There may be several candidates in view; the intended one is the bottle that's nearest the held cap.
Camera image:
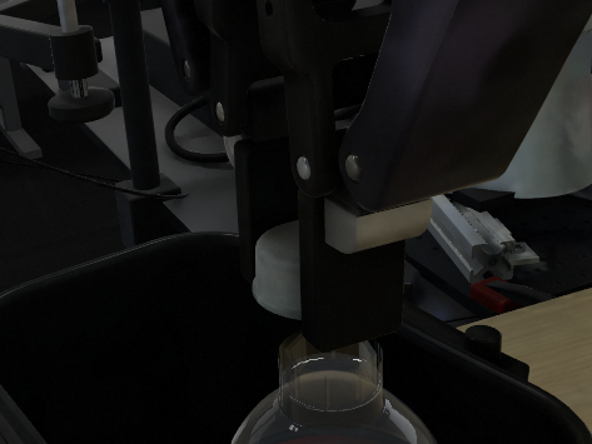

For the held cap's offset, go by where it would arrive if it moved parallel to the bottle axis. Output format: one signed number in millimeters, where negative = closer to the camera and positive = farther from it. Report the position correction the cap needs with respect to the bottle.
3

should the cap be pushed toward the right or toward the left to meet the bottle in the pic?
toward the right
